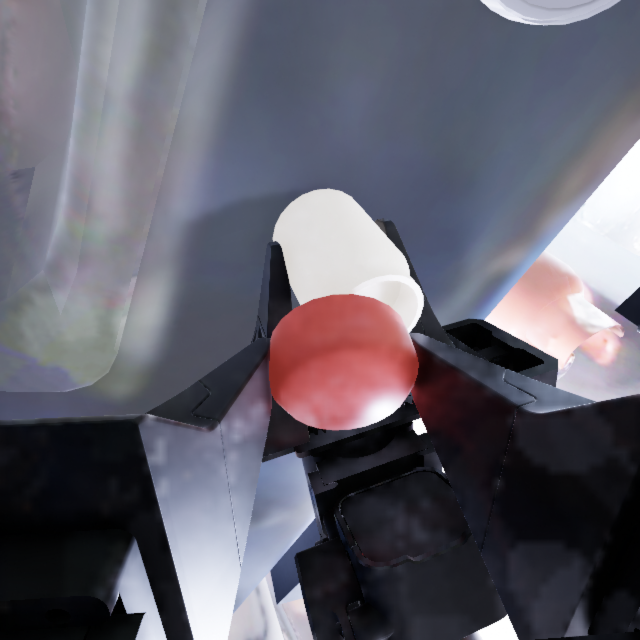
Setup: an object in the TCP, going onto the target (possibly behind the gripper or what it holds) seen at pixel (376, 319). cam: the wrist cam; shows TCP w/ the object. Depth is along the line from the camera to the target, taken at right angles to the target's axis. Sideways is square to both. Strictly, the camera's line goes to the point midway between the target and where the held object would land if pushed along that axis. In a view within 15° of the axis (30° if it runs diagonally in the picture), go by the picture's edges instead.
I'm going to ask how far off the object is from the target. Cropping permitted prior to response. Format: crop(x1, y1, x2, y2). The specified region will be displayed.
crop(130, 180, 440, 490)
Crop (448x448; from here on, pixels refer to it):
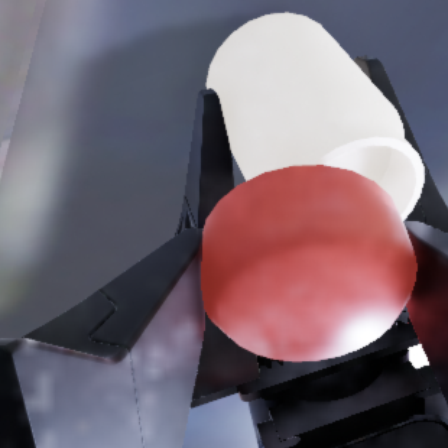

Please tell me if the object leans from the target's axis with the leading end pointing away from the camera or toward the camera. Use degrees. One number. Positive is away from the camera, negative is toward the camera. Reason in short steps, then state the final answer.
Leading end at (302, 244)
10 mm back along its center line: (307, 281)
If it were straight, that would be at (320, 279)
The difference has a component of 3.3 px toward the camera
At about 3.07 px/mm, that's 3.3 / 3.07 = 1.1 mm
Its back end leans asin(1.1 / 10) = 6° that way, so its leading end points away from the camera
=> 6

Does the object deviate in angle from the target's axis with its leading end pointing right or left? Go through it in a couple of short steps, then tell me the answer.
Leading end at (302, 244)
10 mm back along its center line: (307, 281)
If it were straight, that would be at (320, 279)
The difference has a component of 11.4 px left
At about 5.11 px/mm, that's 11.4 / 5.11 = 2.2 mm
Its back end leans asin(2.2 / 10) = 13° that way, so its leading end points right
=> Right
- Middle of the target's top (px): (355, 202)
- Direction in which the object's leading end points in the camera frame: [-0.07, -0.66, 0.75]
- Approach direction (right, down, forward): [-0.31, -0.63, 0.71]
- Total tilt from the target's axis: 14°
